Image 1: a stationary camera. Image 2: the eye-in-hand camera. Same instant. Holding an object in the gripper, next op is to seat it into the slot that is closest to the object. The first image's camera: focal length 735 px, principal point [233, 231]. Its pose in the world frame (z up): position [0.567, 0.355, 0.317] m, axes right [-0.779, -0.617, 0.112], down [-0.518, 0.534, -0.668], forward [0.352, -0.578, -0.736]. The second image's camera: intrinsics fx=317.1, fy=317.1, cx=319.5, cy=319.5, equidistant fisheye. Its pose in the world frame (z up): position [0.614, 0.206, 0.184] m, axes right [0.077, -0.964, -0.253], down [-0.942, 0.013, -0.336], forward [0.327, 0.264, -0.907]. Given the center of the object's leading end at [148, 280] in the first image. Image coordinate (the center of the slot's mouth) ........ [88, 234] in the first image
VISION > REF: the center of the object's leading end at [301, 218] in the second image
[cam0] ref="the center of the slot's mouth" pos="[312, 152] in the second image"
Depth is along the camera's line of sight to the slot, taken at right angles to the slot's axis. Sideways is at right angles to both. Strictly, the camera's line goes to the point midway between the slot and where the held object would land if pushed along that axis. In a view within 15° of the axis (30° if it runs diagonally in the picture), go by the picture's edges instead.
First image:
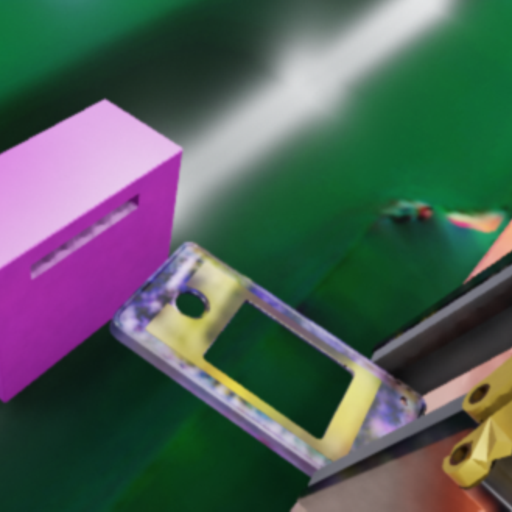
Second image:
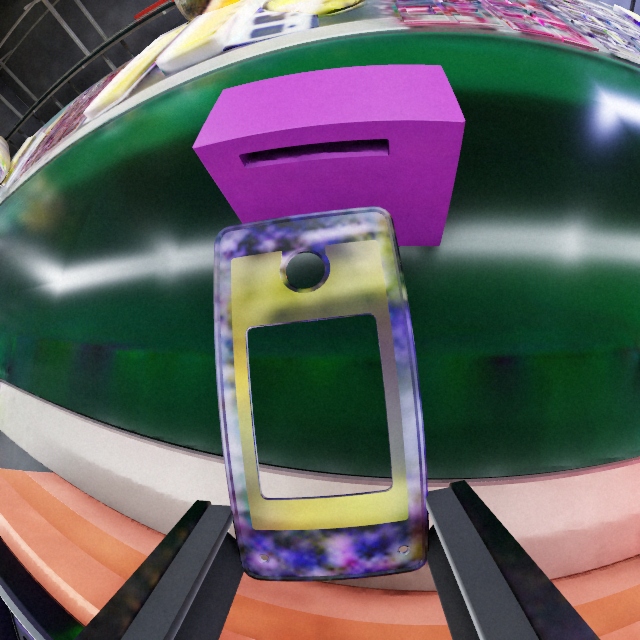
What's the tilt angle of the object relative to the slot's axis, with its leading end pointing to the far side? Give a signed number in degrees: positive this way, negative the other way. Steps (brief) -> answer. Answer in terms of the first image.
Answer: If it were straight, the object would be seen about 66° from end-on
It's seen about 79° from end-on
Its back end leans 79 - 66 = 13° to the far side, so its leading end points to the near side
=> -13

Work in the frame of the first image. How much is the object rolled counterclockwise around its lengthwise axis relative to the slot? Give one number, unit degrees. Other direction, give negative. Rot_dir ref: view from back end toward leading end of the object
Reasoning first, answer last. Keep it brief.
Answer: Across its leading end, its midline runs from [107, 322] to [184, 244]
Matched to the slot, that would run from [106, 327] to [186, 239]
So it's rolled about 7° clockwise
=> -7

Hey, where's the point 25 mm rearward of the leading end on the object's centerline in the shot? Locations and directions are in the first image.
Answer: [208, 321]

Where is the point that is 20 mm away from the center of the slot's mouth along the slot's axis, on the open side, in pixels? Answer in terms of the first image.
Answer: [128, 264]

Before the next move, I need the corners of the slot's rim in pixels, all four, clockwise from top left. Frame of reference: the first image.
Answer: [30, 265], [139, 192], [138, 207], [31, 280]

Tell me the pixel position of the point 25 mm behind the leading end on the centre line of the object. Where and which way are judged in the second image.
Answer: [308, 300]

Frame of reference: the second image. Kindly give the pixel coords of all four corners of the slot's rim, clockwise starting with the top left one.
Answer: [238, 154], [389, 138], [389, 155], [245, 168]

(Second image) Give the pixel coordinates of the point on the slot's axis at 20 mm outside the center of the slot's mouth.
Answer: [306, 193]

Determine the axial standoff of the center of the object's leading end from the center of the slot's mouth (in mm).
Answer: 30.1

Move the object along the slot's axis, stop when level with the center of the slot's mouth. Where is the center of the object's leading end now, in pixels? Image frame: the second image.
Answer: [310, 152]

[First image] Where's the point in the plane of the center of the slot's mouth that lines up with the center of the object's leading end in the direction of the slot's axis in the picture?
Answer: [87, 235]
